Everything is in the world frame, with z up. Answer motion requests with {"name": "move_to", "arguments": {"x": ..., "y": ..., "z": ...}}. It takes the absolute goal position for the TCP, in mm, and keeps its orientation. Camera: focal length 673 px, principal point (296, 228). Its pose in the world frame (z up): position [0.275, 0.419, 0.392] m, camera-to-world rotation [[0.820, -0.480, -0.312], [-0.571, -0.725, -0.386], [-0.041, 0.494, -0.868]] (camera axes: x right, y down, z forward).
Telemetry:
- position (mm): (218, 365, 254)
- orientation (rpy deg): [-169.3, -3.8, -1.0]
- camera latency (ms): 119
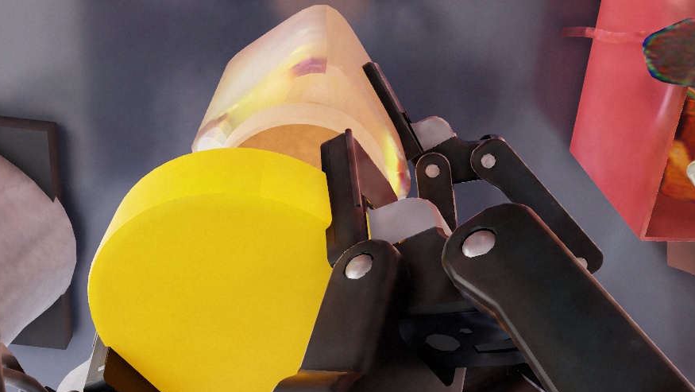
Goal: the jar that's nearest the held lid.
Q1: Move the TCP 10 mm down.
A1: {"name": "move_to", "arguments": {"x": 218, "y": 365, "z": 244}}

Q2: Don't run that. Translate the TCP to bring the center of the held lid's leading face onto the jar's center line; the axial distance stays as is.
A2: {"name": "move_to", "arguments": {"x": 219, "y": 349, "z": 254}}
